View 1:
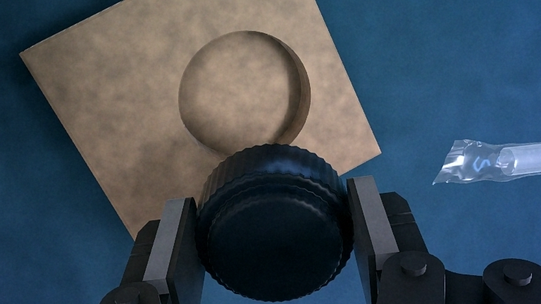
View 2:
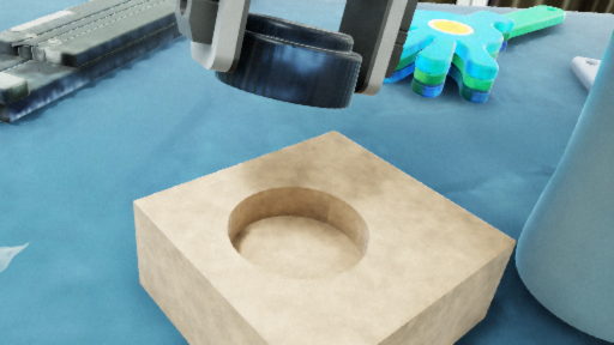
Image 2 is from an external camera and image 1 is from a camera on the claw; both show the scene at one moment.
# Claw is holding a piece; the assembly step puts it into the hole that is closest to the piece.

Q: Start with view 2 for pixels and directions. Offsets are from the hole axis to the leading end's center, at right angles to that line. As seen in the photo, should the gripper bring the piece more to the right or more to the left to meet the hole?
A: It should bring it more to the right.
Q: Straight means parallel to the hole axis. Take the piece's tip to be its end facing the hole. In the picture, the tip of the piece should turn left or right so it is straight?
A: right
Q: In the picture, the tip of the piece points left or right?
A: left
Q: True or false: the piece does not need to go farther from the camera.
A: True
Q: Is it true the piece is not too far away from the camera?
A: No
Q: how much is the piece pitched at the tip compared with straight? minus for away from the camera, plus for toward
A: +17°
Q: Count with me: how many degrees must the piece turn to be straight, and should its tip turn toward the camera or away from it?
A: 17 degrees, away from the camera.
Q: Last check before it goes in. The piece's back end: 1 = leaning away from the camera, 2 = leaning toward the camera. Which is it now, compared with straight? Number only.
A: 1
